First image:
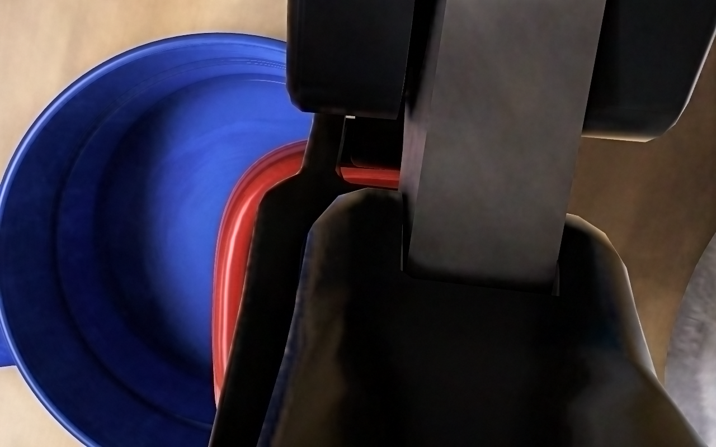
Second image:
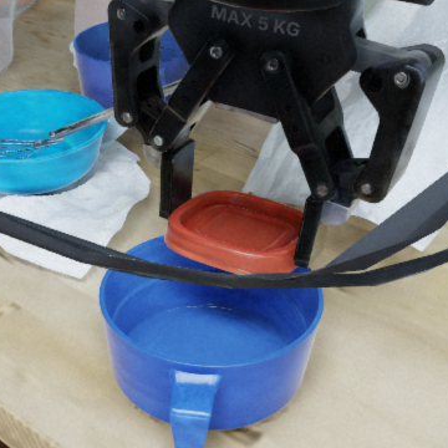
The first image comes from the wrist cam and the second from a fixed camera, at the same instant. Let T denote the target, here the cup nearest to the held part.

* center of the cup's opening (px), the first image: (226, 278)
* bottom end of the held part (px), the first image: (370, 304)
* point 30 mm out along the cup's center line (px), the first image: (196, 320)
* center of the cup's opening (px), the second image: (209, 290)
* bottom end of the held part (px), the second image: (241, 241)
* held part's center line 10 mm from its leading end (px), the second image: (244, 223)
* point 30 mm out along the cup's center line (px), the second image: (212, 238)
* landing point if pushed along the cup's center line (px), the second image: (240, 256)
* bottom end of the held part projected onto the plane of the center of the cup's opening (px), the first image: (370, 292)
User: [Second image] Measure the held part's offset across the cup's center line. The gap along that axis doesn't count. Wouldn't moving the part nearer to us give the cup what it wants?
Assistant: Yes
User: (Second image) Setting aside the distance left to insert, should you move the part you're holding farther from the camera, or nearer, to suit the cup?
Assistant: Nearer
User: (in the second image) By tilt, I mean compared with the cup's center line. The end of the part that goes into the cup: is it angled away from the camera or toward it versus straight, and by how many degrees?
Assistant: Toward the camera, 7°
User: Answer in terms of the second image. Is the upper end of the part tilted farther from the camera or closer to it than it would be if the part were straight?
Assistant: farther
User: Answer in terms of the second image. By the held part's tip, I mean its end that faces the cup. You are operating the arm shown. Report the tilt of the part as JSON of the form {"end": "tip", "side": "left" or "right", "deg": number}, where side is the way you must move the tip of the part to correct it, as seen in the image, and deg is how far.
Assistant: {"end": "tip", "side": "right", "deg": 5}
